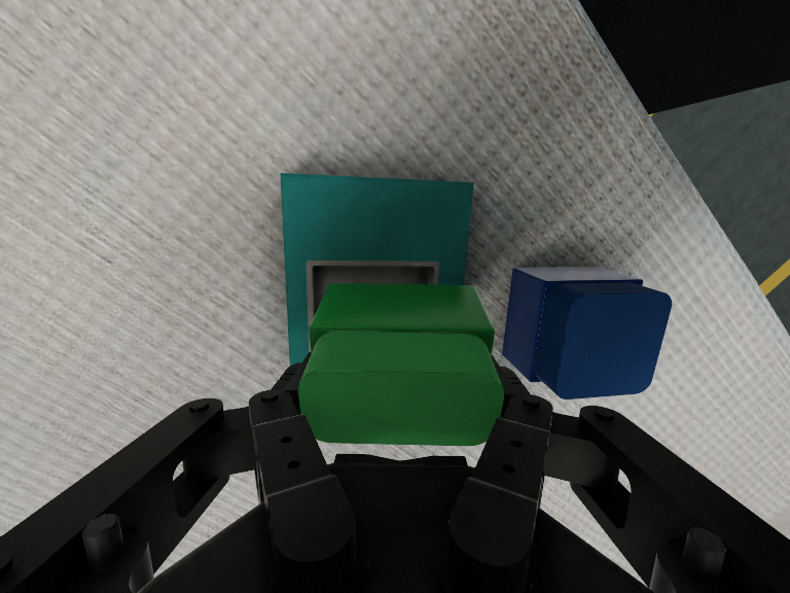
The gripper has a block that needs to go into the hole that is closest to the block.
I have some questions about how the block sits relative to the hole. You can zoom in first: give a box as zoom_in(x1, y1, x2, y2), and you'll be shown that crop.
zoom_in(260, 200, 540, 480)
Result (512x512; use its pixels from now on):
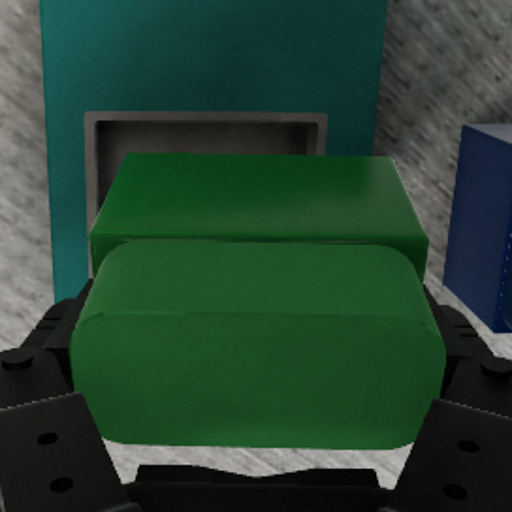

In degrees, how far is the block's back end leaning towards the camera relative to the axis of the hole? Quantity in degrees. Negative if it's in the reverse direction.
-5

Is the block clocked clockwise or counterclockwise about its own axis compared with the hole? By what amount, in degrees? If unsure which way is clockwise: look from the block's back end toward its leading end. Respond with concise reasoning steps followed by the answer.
Across its leading end, its midline runs from (133,266) to (381,270)
Matched to the hole, that would run from (133,261) to (380,275)
So it's rolled about 2° counterclockwise
Answer: 2 deg counterclockwise

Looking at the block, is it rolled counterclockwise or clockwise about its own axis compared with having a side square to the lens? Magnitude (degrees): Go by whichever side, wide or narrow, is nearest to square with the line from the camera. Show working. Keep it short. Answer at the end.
Across its leading end, its midline runs from (133,266) to (381,270)
Square to the camera, that would run from (133,266) to (381,269)
So it's rolled about 0°
Answer: 0 deg

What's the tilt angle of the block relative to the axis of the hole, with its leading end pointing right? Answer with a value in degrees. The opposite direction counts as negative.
13

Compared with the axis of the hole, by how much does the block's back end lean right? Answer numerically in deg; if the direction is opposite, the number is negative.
-13
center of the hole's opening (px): (207,226)
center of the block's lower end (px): (257,268)
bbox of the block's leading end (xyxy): [124, 152, 394, 367]
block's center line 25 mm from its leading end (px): (256,331)
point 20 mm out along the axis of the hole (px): (215,253)
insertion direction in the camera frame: [-0.17, -0.28, 0.94]
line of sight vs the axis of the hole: 22 deg
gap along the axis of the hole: 31.5 mm
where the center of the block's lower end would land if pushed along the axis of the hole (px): (238,224)
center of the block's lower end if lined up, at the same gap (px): (220,271)
